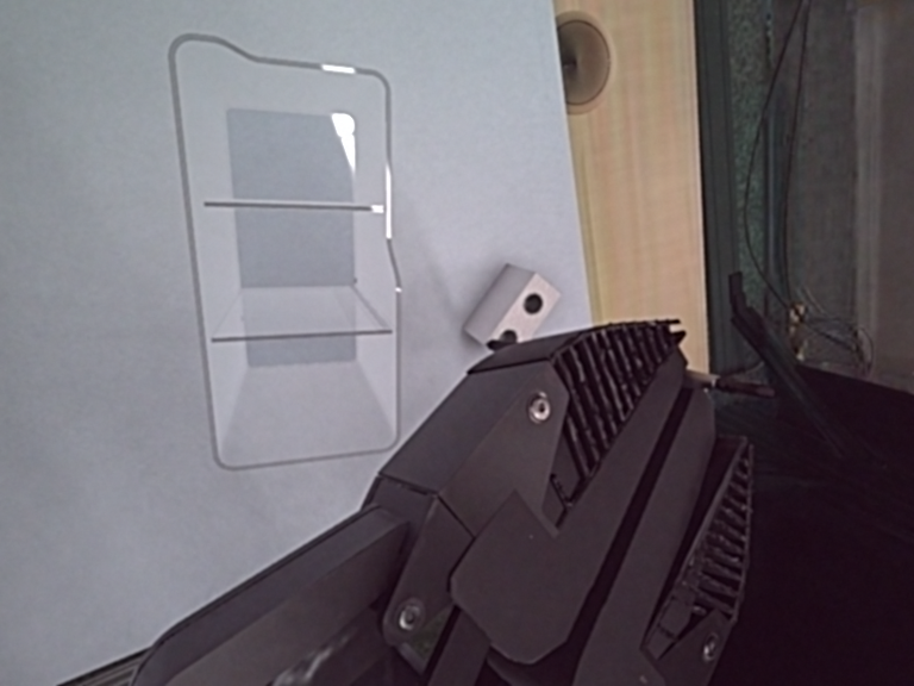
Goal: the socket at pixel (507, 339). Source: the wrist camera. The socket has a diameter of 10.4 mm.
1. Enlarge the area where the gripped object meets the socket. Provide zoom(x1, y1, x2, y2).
zoom(440, 280, 560, 400)
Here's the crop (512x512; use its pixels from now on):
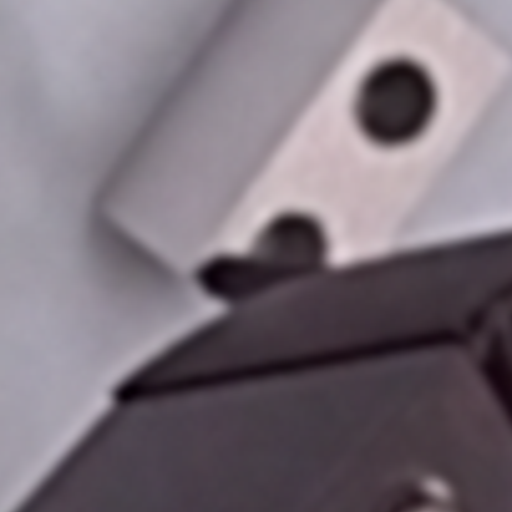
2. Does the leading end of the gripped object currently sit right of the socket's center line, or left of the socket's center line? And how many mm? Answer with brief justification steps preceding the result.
Leading end at [211, 275], socket at [287, 253]
Gap along the axis ≈ 0.7 mm
Pushed straight in, it lands at [209, 274]
Its miss has a component of 78.6 px left
Scale that way ≈ 7.84 px/mm
Offset = 78.6 / 7.84 = 10.0 mm
=> Left, 10.0 mm
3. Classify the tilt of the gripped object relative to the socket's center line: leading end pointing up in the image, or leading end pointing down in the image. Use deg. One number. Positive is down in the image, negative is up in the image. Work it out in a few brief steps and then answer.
Leading end at [211, 275]
10 mm back along its center line: [247, 281]
If it were straight, that would be at [243, 299]
The difference has a component of 17.2 px up in the image
At about 8.43 px/mm, that's 17.2 / 8.43 = 2.0 mm
Its tail end leans asin(2.0 / 10) = 12° that way, so its leading end points down in the image
=> 12
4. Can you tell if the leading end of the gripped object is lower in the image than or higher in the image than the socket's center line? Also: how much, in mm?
Lower, 1.7 mm
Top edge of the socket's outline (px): [289, 211]
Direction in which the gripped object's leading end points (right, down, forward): [-0.34, -0.07, 0.94]
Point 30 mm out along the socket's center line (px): [401, 327]
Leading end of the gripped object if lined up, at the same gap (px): [290, 254]
